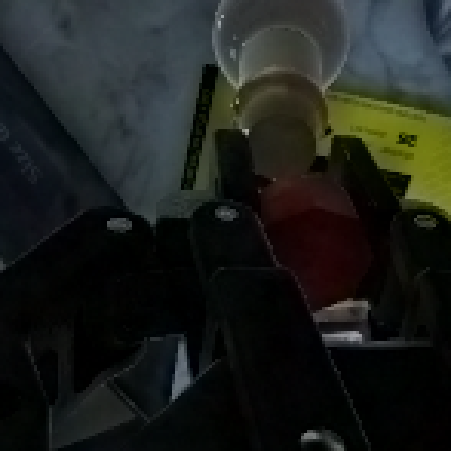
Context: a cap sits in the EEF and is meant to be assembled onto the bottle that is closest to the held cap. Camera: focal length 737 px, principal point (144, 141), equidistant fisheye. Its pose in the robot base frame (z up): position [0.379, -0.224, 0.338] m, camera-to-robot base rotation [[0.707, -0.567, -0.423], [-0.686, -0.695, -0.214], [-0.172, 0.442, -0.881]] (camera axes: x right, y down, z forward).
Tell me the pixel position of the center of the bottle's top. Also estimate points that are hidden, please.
(280, 148)

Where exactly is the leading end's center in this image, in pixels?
(299, 225)

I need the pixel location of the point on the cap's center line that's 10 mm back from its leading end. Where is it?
(308, 250)

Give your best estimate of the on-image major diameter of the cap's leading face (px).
114

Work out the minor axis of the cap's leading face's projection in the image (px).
98

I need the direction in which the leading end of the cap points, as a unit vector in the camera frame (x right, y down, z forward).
[0.01, -0.38, 0.92]

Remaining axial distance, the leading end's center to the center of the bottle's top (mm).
33.5 mm

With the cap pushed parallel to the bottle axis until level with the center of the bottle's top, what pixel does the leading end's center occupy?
(298, 151)

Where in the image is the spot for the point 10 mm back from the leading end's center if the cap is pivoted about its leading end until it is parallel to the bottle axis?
(300, 253)

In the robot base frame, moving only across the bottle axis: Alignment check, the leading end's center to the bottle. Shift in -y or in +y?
+y

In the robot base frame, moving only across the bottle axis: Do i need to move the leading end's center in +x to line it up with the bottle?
No

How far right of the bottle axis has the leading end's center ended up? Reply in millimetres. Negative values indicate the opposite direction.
4.4

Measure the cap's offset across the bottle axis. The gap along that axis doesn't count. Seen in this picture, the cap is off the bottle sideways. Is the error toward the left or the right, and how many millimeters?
Toward the right, 4.4 mm

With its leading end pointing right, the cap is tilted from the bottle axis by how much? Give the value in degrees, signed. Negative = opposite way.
-9.4

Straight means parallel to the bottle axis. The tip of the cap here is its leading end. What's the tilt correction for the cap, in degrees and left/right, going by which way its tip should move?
9.4° right

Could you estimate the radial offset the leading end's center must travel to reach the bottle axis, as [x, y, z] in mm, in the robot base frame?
[-2.9, 3.4, 0.0]

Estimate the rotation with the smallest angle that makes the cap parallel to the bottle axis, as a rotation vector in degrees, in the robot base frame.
[-3, -9, 0]

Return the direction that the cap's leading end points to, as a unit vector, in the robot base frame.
[-0.16, 0.06, -0.99]
